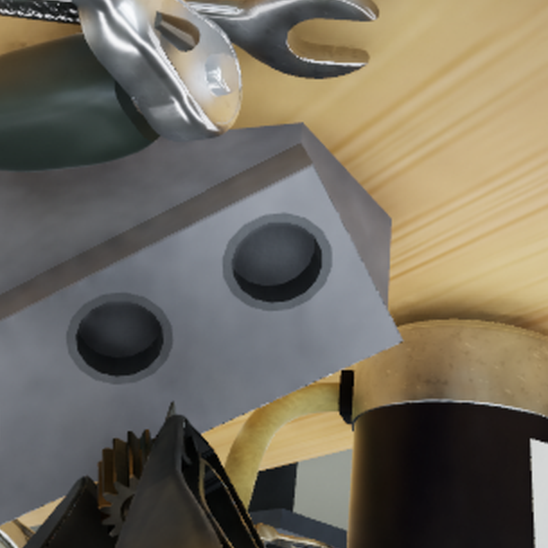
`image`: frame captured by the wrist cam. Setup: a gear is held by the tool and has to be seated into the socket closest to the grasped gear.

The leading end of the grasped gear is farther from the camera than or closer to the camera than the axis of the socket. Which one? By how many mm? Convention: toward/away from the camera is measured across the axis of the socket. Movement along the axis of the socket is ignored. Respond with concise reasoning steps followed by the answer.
Leading end at (142, 464), socket at (119, 339)
Gap along the axis ≈ 28.5 mm
Pushed straight in, it lands at (137, 382)
Its miss has a component of 43.5 px farther from the camera
Scale that way ≈ 3.62 px/mm
Offset = 43.5 / 3.62 = 12.0 mm
Answer: 12.0 mm farther
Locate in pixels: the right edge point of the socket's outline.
(163, 337)
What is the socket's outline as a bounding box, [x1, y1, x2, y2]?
[75, 301, 163, 376]
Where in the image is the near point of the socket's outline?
(117, 301)
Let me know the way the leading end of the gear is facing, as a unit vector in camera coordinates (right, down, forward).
[-0.03, -0.38, 0.93]
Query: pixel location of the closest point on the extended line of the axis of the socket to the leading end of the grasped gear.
(122, 417)
